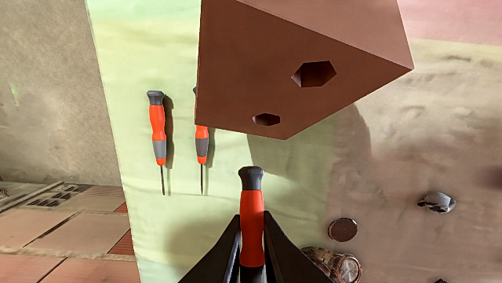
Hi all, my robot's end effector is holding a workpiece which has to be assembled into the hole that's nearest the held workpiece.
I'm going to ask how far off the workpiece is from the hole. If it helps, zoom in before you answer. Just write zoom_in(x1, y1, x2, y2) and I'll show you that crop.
zoom_in(160, 50, 360, 250)
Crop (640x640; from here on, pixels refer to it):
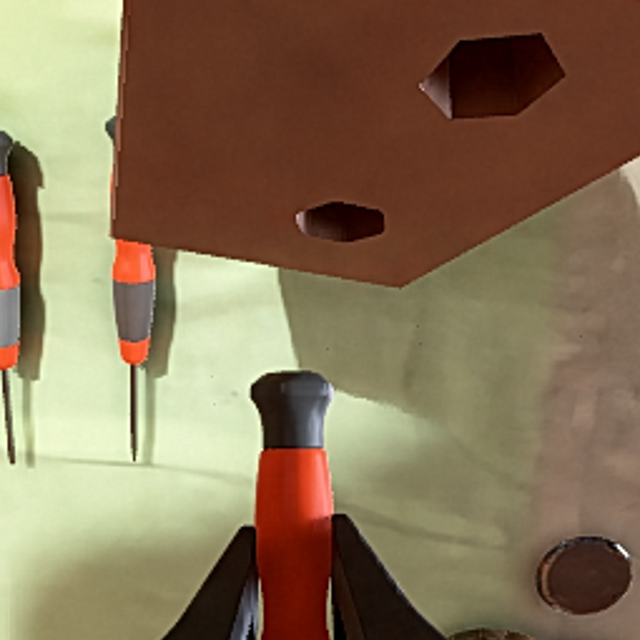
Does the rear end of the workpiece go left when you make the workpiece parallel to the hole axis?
Yes
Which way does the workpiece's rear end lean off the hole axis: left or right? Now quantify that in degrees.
4 degrees right
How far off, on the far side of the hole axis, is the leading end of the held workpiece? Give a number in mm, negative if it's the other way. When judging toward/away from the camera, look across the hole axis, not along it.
10
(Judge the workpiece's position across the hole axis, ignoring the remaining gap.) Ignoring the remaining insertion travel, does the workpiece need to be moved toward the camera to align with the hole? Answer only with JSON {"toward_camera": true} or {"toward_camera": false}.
{"toward_camera": true}
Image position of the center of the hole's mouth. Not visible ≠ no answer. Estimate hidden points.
(341, 223)
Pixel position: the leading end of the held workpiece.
(292, 373)
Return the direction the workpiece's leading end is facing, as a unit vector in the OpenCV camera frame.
[-0.01, -0.96, 0.29]
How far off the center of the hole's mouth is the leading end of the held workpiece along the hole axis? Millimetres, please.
29 mm
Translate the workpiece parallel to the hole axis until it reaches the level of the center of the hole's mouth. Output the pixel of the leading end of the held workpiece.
(300, 241)
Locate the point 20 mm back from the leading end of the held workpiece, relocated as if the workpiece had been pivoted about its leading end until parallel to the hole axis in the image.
(285, 478)
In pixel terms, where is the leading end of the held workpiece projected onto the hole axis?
(335, 367)
